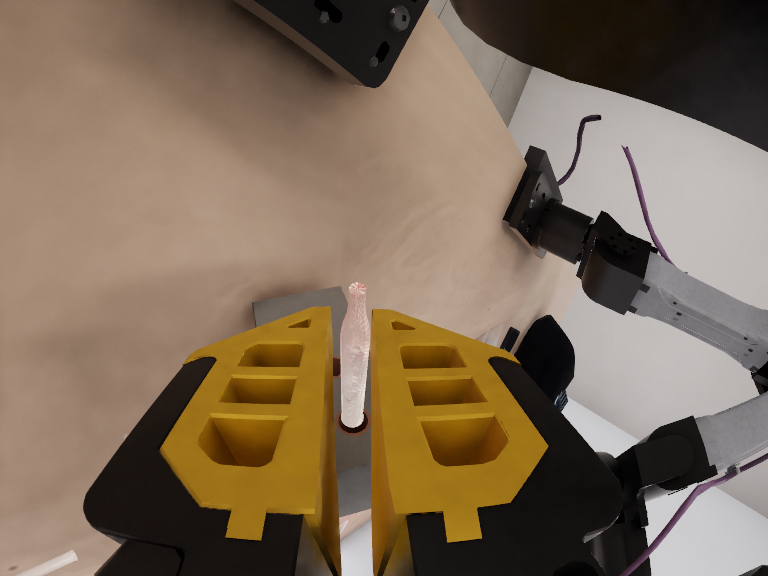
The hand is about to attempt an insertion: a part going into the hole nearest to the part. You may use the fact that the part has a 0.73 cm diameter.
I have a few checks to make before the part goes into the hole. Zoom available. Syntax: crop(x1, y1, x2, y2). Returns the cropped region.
crop(250, 330, 420, 500)
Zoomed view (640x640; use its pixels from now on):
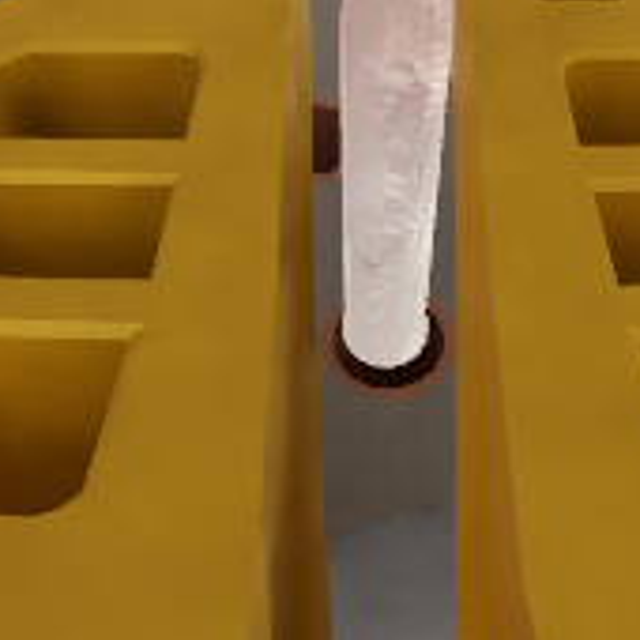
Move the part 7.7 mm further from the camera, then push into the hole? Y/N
No. Swing the part's back end 9.2° further from the camera, pivoting on its leading end. Then make that move, and guide it straight in.
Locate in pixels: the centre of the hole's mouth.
(388, 340)
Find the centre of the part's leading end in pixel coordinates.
(385, 328)
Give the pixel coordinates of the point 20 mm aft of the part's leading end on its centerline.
(389, 224)
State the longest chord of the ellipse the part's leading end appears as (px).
86
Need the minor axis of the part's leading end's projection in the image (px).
76
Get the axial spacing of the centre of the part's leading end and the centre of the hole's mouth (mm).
14.6
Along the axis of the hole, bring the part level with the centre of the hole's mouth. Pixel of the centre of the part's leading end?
(387, 409)
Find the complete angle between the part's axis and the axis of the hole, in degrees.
9.3
